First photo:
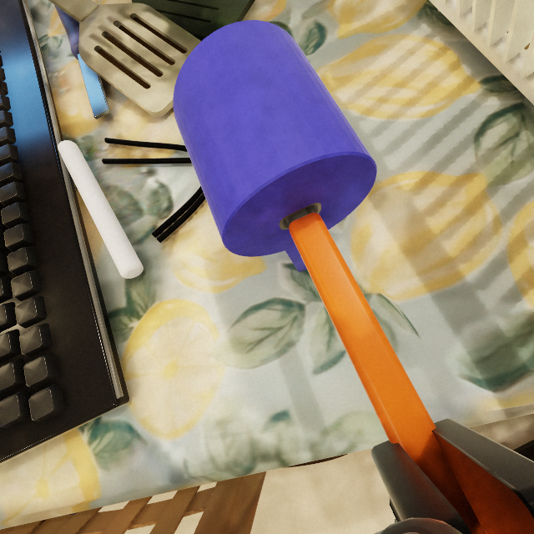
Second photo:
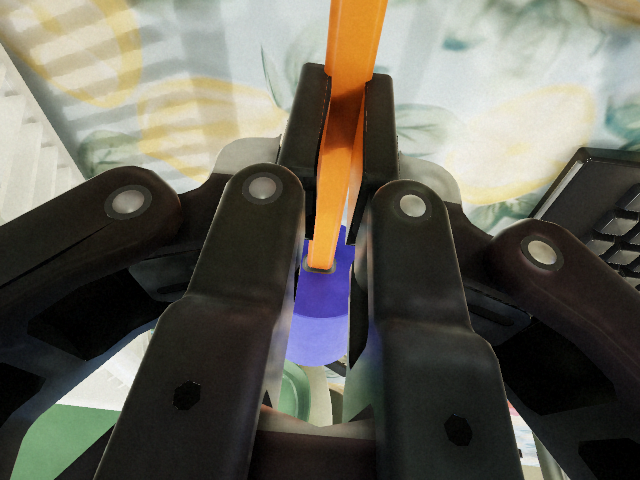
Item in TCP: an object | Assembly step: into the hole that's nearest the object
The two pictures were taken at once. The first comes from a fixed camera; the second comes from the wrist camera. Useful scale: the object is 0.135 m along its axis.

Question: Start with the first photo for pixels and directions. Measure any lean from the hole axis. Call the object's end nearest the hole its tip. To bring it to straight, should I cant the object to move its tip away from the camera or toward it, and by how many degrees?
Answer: Tip toward the camera, 5°
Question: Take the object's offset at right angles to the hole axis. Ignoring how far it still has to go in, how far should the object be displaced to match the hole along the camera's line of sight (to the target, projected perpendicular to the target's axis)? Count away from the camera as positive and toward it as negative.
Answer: +1 mm
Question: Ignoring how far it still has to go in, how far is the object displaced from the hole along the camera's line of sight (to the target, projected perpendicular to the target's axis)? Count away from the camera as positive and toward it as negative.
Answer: -1 mm
